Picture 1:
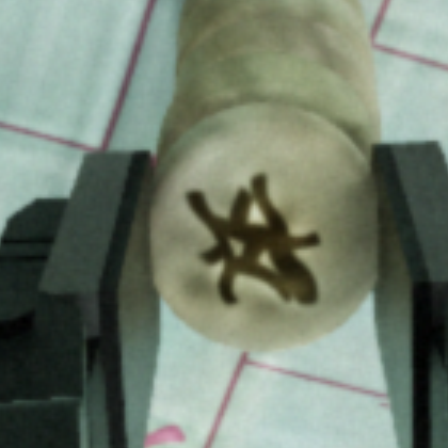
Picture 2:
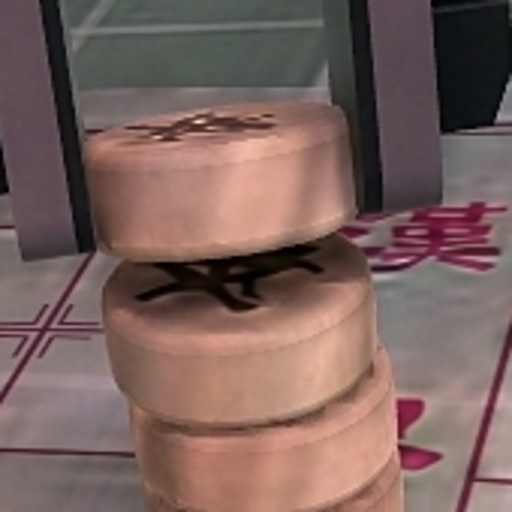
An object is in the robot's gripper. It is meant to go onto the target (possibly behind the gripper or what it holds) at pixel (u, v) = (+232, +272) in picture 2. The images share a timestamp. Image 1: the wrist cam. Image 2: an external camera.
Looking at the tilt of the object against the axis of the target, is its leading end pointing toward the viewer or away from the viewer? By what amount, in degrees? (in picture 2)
toward, 15°

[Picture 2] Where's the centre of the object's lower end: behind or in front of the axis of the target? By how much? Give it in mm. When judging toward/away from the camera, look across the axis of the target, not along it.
in front, 0.2 mm
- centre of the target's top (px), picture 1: (266,187)
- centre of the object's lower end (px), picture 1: (263,211)
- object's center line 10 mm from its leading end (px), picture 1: (264,242)
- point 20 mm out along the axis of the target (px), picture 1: (266,298)
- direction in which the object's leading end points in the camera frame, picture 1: [0.01, -0.22, 0.98]
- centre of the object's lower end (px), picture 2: (224,232)
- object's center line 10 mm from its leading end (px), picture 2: (211,124)
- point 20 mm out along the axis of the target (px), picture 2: (207,73)
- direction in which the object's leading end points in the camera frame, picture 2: [0.16, 0.96, 0.25]
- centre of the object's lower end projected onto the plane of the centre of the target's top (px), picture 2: (229,273)
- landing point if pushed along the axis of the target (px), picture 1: (263,189)
